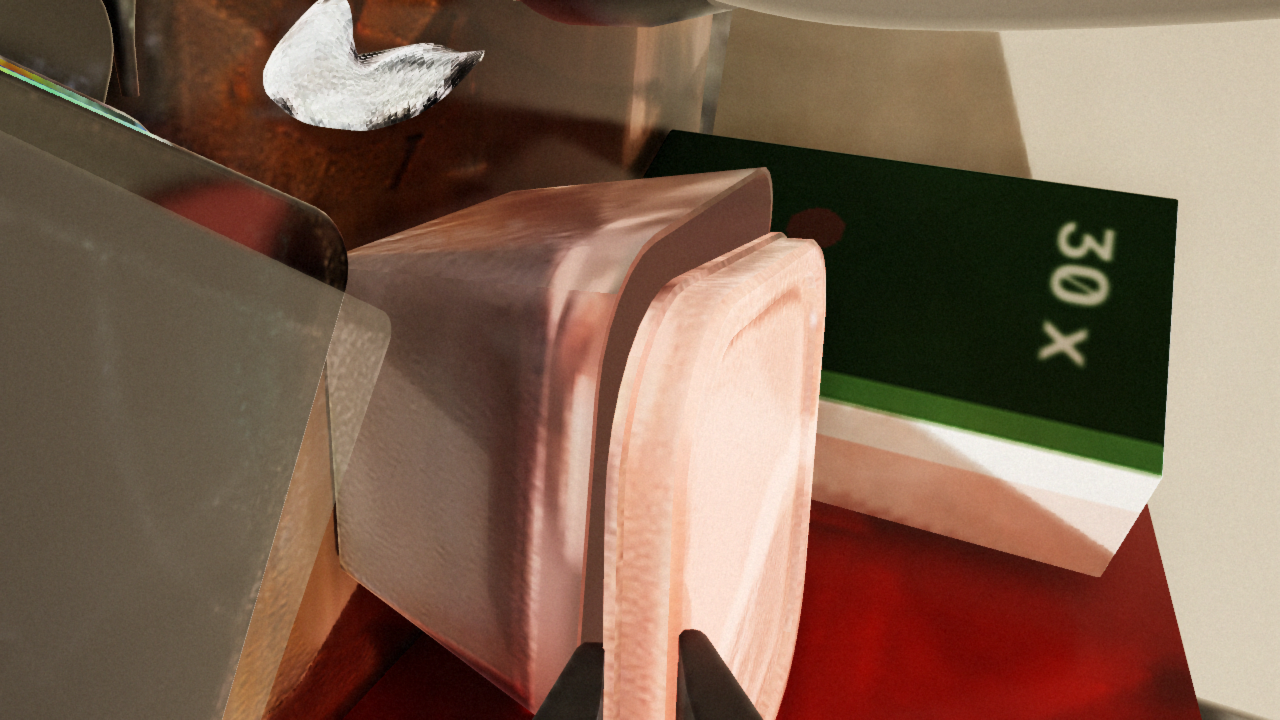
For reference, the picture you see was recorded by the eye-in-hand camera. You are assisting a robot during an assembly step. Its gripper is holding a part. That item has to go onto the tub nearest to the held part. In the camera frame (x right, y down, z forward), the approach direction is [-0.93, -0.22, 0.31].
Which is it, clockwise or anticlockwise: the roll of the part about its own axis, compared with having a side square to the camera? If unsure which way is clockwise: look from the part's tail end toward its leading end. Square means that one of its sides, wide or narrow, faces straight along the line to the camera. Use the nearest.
anticlockwise

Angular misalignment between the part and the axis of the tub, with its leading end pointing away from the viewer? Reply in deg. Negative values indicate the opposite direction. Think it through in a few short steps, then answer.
If it were straight, the part would be seen about 80° from end-on
It's seen about 78° from end-on
Its tail end leans 80 - 78 = 2° toward the viewer, so its leading end points away from the viewer
Answer: 2

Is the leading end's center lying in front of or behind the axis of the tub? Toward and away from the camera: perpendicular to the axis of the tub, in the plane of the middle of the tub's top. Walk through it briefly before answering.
Leading end at (717, 543), tub at (688, 432)
Gap along the axis ≈ 14.0 mm
Pushed straight on, it lands at (645, 521)
Its miss has a component of 18.2 px toward the viewer
Scale that way ≈ 1.28 px/mm
Offset = 18.2 / 1.28 = 14.2 mm
Answer: in front

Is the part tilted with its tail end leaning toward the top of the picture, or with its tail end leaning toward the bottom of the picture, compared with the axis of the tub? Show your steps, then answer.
Leading end at (717, 543)
10 mm back along its center line: (772, 553)
If it were straight, that would be at (771, 559)
The difference has a component of 6.3 px toward the top of the picture
At about 5.75 px/mm, that's 6.3 / 5.75 = 1.1 mm
Its tail end leans asin(1.1 / 10) = 6° that way, so its leading end points toward the bottom of the picture
Answer: up

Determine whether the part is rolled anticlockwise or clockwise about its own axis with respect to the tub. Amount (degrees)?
clockwise, 7°
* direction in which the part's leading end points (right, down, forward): [-0.94, -0.11, 0.33]
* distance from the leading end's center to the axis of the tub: 23.5 mm
